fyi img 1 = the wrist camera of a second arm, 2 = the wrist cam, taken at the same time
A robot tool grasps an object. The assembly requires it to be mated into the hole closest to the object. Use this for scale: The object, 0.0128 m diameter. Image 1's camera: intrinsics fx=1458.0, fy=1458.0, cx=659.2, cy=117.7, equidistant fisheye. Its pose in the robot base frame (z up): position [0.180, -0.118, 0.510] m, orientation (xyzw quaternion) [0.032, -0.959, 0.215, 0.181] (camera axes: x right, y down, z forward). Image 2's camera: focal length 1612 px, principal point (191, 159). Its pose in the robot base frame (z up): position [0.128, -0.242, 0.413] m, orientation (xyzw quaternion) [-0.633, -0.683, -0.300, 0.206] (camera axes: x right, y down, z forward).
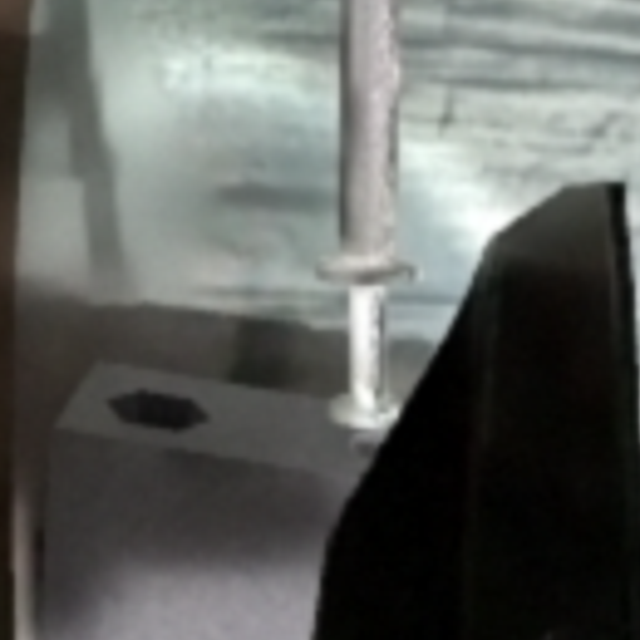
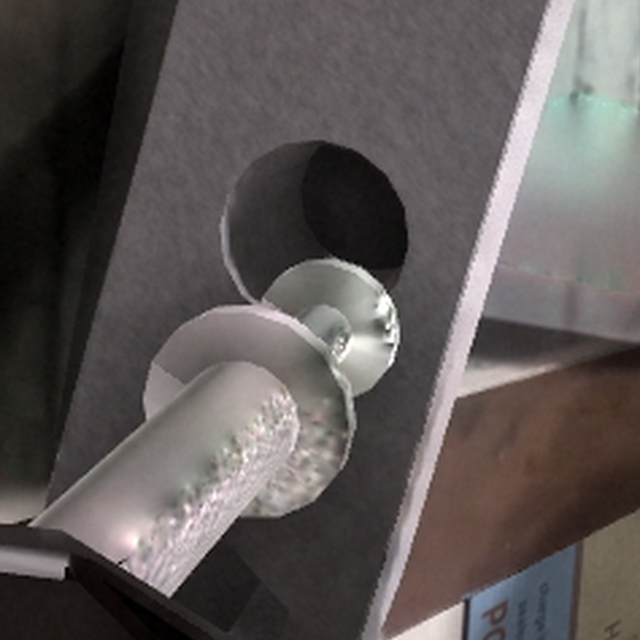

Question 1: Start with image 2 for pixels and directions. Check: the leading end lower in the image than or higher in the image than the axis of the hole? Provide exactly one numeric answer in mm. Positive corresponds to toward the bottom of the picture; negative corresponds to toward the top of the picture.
5.8

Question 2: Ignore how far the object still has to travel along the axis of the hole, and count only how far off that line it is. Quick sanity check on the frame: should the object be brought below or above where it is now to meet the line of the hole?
Above

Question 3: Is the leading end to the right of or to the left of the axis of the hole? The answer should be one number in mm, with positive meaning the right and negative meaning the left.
2.2

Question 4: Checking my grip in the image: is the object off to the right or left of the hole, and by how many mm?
Right, 2.2 mm

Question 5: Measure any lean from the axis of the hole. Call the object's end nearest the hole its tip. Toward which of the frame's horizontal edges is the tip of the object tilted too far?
Toward the top edge

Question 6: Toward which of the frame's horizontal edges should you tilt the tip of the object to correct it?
Toward the bottom edge

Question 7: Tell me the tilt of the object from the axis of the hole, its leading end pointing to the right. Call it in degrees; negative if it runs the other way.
6

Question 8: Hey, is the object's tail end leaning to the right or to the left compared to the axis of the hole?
Left
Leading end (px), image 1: (369, 415)
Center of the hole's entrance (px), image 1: (404, 449)
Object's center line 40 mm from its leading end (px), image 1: (370, 85)
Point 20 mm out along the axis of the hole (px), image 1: (427, 297)
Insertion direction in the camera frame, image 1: [-0.19, 0.98, 0.11]
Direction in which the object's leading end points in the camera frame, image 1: [-0.03, 1.00, 0.07]
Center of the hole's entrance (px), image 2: (313, 235)
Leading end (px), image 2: (330, 326)
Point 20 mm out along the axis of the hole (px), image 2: (255, 272)
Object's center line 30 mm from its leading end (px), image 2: (174, 486)
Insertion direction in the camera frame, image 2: [0.25, -0.07, 0.97]
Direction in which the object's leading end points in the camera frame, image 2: [0.35, -0.19, 0.92]
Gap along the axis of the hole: 5.1 mm
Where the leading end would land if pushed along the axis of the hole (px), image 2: (341, 315)
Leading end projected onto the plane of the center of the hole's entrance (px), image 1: (363, 453)

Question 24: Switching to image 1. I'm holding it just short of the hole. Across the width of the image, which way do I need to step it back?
To the right.

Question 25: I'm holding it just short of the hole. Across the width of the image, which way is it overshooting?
To the left.
